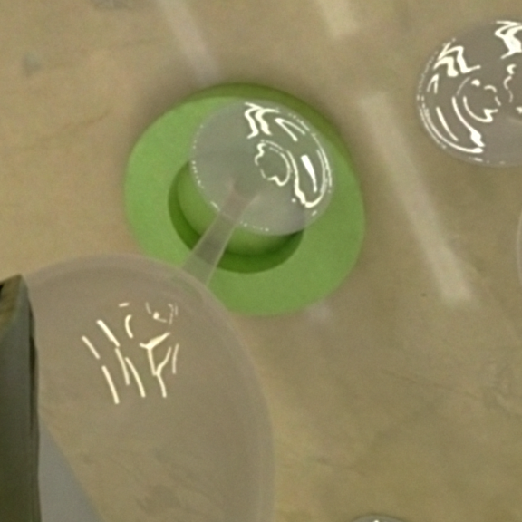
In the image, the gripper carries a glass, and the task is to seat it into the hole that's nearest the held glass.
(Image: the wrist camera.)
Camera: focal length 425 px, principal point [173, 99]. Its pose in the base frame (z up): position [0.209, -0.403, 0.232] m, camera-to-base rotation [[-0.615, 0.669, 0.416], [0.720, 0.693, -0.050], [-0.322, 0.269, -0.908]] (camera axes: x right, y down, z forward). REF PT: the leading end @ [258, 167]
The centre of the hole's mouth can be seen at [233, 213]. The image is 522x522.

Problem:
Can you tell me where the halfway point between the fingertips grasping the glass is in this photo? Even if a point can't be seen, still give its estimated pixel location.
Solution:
[30, 471]
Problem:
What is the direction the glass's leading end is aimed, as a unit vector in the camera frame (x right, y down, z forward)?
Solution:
[0.43, -0.30, 0.85]
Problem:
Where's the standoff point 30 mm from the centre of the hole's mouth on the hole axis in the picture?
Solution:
[220, 245]
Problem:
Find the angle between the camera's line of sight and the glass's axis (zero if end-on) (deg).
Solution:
30 degrees
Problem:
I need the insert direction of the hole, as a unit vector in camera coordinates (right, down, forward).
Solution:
[0.32, -0.27, 0.91]
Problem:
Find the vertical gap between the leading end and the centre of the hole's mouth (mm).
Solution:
5 mm
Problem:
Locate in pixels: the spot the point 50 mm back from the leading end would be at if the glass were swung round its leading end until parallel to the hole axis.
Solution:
[239, 220]
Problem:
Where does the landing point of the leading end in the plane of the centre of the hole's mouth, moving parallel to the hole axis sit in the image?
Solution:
[259, 163]
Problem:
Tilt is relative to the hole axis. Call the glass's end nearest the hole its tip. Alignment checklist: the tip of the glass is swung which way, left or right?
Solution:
right
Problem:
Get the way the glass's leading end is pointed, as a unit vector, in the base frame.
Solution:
[-0.11, 0.06, -0.99]
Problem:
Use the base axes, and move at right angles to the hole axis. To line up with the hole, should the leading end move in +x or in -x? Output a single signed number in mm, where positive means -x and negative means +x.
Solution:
-32
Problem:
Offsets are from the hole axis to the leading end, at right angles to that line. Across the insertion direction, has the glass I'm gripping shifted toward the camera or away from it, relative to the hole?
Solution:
It has shifted toward the camera.
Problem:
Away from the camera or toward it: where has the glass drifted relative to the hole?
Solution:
Toward it
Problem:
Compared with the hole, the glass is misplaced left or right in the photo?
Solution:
Right
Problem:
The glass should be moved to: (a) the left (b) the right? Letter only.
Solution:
a
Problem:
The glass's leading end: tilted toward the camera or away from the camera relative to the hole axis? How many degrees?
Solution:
Toward, 4 degrees
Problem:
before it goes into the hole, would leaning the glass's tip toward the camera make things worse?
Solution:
yes
